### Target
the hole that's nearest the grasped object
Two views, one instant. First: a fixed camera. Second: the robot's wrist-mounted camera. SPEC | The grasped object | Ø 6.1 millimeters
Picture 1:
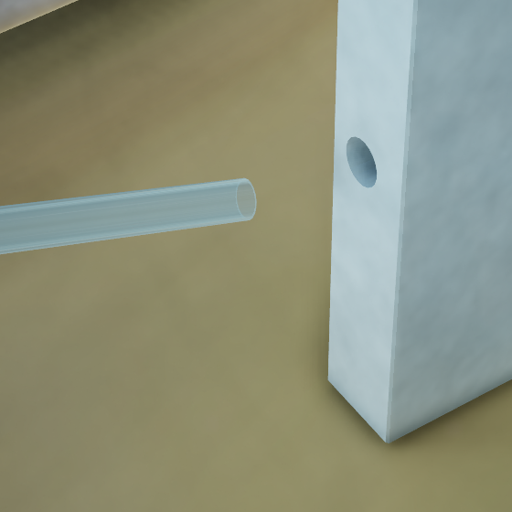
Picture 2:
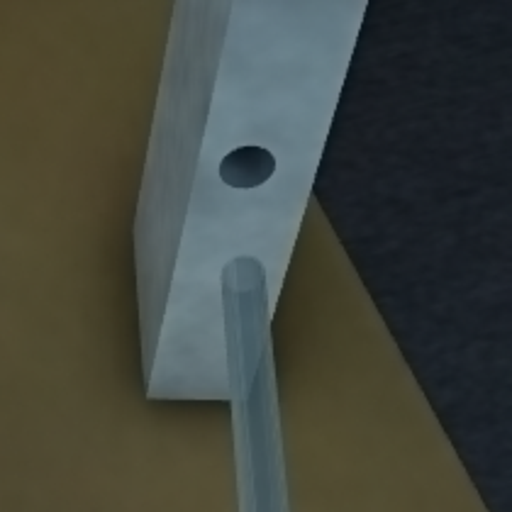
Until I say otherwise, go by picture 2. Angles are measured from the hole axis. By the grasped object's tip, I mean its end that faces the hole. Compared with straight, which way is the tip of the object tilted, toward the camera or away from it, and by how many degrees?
Away from the camera, 13°

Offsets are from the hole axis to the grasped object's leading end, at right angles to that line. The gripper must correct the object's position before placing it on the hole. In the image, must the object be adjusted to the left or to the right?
To the right

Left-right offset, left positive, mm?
2.1 mm
